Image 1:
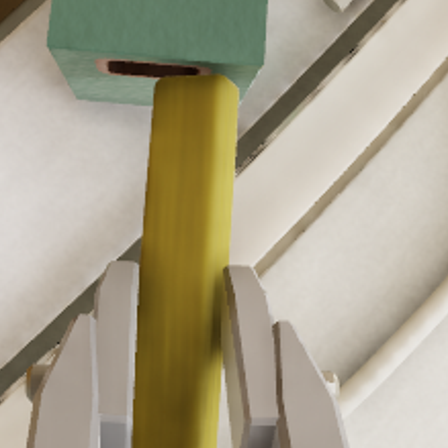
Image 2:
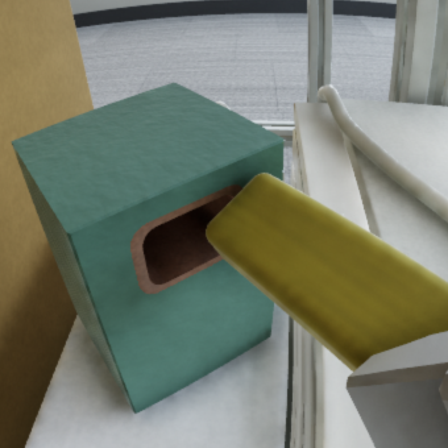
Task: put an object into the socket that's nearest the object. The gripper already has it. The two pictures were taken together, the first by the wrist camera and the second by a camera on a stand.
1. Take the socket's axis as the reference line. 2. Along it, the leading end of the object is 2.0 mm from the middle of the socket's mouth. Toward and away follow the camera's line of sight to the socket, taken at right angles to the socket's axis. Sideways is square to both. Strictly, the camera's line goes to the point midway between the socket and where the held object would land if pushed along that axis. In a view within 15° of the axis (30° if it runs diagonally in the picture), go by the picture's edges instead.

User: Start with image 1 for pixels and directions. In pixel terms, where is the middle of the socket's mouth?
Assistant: (153, 70)
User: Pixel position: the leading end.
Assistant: (197, 79)
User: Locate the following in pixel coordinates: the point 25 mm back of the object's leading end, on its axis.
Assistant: (190, 181)
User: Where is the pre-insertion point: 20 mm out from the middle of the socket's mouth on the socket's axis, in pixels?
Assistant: (146, 151)
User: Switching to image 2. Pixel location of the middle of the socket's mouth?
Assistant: (193, 240)
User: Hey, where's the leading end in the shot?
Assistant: (239, 212)
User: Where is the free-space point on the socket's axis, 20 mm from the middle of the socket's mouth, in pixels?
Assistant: (251, 298)
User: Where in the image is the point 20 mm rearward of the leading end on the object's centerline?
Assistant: (305, 258)
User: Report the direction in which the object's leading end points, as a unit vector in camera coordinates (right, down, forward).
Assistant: [-0.45, -0.46, 0.77]
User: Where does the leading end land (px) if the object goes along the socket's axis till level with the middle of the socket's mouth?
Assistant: (234, 207)
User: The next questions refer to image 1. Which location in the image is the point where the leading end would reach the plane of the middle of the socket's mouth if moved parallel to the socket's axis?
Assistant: (197, 71)
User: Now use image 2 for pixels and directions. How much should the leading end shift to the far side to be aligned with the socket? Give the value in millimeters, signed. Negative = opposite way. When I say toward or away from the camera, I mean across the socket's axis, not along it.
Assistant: -2.8
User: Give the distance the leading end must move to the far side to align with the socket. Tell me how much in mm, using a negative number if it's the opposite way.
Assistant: -2.8
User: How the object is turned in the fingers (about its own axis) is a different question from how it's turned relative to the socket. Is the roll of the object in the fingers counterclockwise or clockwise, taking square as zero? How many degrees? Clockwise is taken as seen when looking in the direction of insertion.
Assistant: 26.8 degrees counterclockwise
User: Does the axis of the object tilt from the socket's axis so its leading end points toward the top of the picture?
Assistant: no
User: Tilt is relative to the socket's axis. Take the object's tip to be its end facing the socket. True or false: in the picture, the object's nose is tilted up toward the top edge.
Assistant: False
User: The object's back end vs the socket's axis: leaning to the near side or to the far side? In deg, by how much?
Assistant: 3.9 degrees to the near side
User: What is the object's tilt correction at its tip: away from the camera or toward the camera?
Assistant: The tip needs 3.9° toward the camera.
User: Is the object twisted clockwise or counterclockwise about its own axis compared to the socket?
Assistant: counterclockwise
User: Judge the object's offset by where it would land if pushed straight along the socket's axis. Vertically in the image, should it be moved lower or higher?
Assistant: Lower
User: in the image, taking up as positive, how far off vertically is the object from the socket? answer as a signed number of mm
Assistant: +11.0 mm
